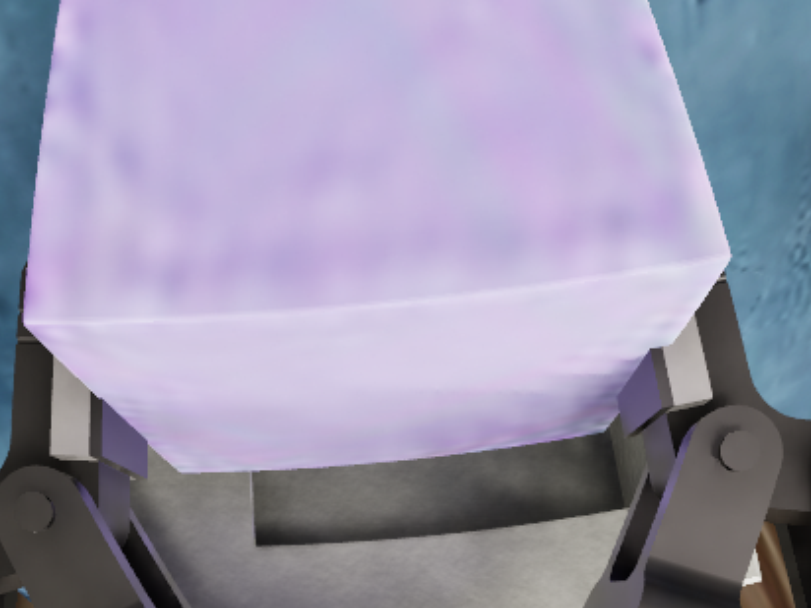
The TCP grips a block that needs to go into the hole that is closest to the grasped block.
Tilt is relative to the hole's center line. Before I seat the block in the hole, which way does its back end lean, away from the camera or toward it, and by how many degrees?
Toward the camera, by 3 degrees.

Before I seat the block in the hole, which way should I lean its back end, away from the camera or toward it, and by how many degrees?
Away from the camera, by 3 degrees.

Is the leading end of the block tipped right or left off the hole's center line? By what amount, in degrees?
right, 7 degrees

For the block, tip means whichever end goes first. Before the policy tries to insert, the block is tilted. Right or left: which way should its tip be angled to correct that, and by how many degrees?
Left, 7 degrees

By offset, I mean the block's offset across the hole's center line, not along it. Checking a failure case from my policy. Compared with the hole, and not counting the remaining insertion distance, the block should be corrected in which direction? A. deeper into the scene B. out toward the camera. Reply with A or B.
B

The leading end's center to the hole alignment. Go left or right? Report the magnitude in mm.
right, 15.9 mm

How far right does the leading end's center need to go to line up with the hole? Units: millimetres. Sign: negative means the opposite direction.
15.9
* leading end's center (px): (375, 276)
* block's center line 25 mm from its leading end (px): (368, 214)
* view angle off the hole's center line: 21 degrees
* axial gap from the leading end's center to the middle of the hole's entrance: 12.2 mm
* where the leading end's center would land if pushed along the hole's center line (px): (369, 301)
